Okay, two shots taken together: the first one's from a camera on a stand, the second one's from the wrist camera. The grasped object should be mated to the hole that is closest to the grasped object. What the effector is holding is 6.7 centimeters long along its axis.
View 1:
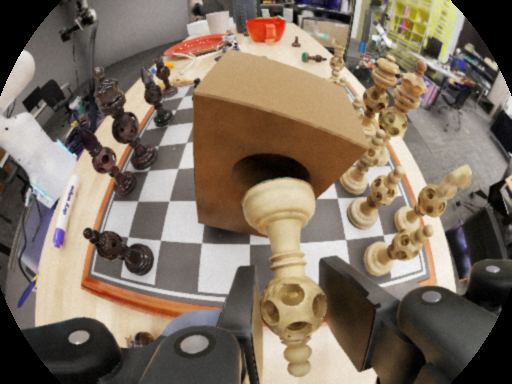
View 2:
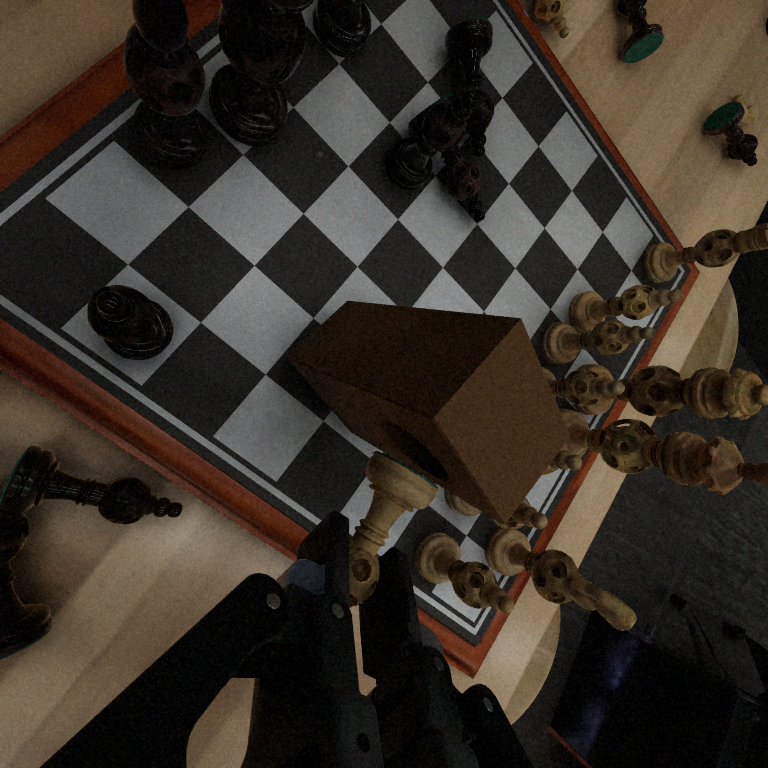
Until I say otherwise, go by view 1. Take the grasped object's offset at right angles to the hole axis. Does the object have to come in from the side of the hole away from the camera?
Yes
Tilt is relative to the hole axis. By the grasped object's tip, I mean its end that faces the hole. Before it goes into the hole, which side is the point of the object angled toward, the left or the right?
It's angled toward the left.
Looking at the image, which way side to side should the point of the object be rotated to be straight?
Right
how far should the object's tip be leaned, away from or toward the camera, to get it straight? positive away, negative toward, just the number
-2°
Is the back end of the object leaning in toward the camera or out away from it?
toward
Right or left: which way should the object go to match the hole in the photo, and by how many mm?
Left, 3.7 mm
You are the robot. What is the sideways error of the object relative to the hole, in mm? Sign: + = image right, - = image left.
+3.7 mm
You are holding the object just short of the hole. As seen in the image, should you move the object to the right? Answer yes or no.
No
